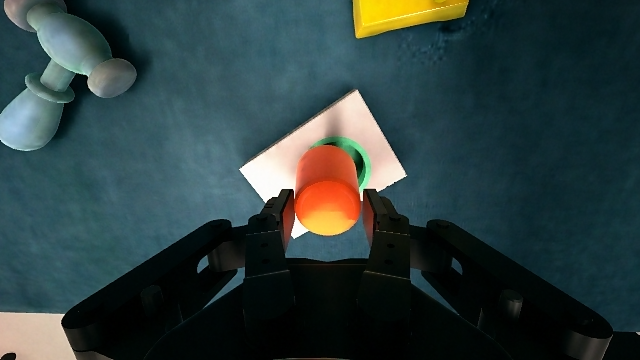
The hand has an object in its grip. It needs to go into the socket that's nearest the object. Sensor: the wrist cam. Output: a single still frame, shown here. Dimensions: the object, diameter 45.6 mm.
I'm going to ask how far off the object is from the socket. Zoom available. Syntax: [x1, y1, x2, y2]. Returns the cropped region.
[230, 100, 380, 250]
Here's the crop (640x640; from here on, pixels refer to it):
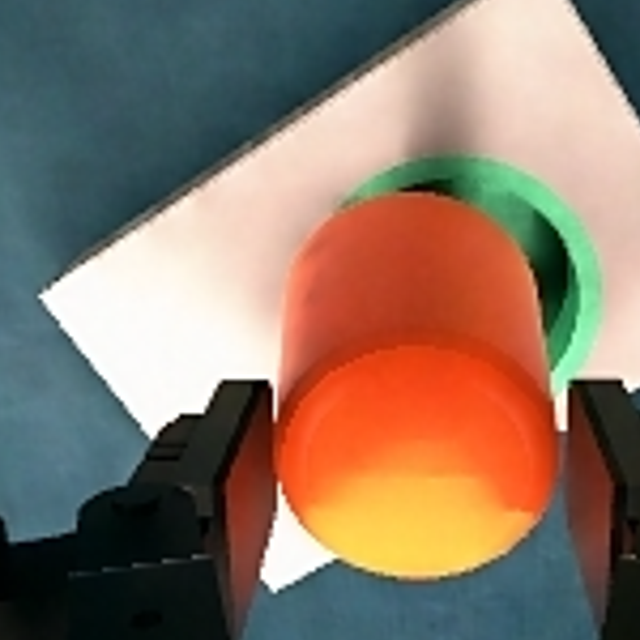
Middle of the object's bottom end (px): (410, 312)
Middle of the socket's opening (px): (452, 303)
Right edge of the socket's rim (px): (579, 303)
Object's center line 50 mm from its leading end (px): (407, 458)
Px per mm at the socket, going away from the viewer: 5.2
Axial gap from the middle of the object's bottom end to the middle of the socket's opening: 4.6 mm
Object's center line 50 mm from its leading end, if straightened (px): (403, 430)
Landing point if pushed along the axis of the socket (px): (410, 304)
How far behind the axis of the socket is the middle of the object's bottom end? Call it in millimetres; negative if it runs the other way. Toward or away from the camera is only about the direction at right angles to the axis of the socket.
0.3
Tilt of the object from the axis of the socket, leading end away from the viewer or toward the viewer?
Toward
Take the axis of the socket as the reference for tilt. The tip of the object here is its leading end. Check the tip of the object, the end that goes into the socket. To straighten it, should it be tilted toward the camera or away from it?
Away from it
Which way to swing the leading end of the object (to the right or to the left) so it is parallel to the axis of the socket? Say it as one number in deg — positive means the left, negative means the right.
-1
